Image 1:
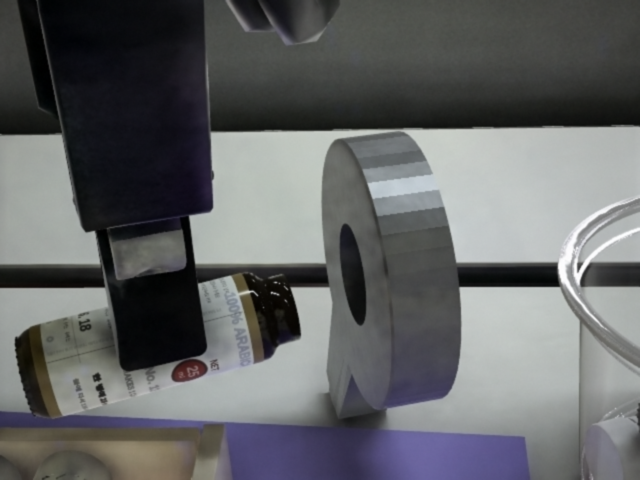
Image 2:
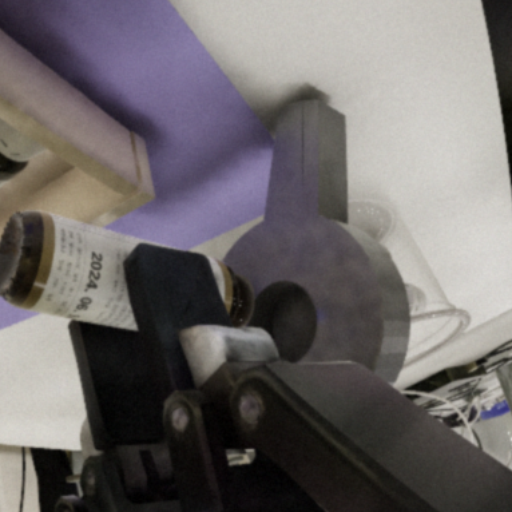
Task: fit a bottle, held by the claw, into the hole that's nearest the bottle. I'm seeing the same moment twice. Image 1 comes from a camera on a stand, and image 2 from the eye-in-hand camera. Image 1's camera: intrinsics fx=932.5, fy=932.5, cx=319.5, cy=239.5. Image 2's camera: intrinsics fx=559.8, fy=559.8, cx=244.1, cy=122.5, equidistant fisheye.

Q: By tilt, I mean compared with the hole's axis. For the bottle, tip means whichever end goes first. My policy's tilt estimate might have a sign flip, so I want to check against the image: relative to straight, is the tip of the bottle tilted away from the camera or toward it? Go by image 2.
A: The tip is tilted toward the camera.
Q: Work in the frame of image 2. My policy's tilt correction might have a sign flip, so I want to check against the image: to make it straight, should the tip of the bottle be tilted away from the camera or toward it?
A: The tip should be tilted away from the camera.
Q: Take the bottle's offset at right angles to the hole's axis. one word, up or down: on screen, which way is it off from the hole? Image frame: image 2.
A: up
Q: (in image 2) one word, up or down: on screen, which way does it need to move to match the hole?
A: down
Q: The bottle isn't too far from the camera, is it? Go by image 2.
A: Yes, it is.
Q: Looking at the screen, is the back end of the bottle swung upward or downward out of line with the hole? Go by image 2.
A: upward
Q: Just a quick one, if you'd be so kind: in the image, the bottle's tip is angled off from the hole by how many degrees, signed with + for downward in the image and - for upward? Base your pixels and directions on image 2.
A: +2°
